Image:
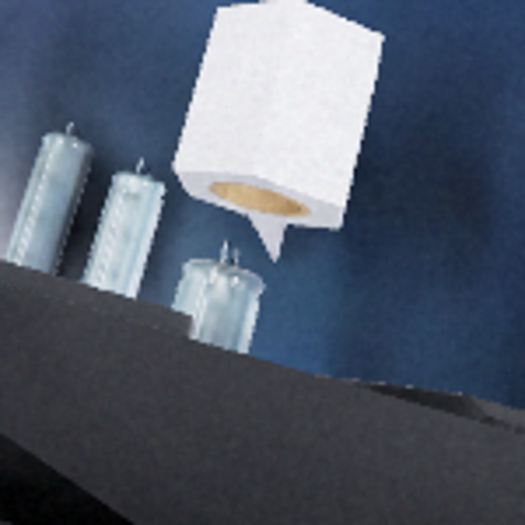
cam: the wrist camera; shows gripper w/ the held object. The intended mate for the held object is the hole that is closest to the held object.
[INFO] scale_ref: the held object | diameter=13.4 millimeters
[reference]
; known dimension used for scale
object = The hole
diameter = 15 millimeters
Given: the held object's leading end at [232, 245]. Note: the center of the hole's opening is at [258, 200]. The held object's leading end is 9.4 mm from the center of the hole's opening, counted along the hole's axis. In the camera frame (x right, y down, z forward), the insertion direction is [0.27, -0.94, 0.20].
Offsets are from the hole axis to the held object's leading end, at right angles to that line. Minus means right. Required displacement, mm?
-2.4 mm
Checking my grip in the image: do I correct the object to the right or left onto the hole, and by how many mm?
Right, 2.4 mm
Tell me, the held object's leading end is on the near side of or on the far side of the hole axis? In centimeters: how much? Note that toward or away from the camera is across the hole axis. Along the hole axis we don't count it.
Hard to tell from this view: probably between 0.60 cm to the near side and 0.60 cm to the far side. I'd look again from closer, or from another side.
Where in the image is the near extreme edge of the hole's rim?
[261, 190]
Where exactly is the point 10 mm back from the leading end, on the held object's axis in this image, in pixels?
[216, 303]
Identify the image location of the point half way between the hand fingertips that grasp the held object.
[193, 394]
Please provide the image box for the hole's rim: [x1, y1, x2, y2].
[216, 185, 301, 214]
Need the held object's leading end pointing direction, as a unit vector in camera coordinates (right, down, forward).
[0.27, -0.95, 0.18]
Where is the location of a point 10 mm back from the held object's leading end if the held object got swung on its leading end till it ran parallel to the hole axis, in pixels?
[216, 302]
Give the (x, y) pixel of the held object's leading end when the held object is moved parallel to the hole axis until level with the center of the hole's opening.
[246, 191]
